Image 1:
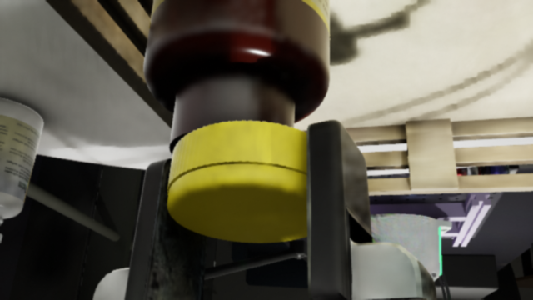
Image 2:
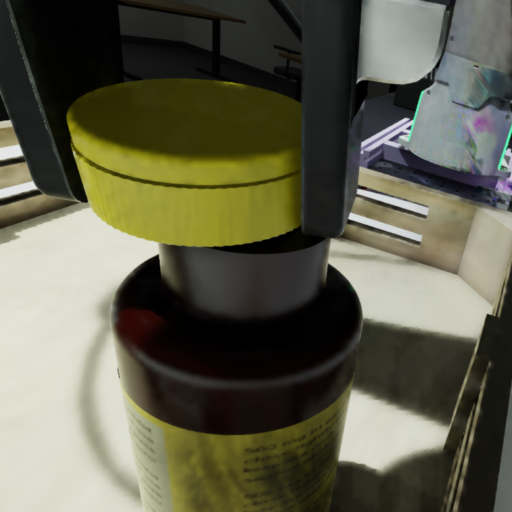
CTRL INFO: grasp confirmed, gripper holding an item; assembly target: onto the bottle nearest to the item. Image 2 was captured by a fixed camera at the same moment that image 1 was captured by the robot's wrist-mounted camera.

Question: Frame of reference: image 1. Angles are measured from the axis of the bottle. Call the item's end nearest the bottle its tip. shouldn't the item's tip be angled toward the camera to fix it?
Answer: yes

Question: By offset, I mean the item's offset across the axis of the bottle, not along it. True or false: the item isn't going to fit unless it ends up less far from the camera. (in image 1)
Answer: False

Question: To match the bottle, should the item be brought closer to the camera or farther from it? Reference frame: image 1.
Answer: Farther

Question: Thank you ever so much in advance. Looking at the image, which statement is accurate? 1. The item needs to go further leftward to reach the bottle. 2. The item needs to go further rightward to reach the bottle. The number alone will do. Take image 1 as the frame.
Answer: 1

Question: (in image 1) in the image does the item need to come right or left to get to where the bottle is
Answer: left

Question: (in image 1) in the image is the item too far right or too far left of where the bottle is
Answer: too far right
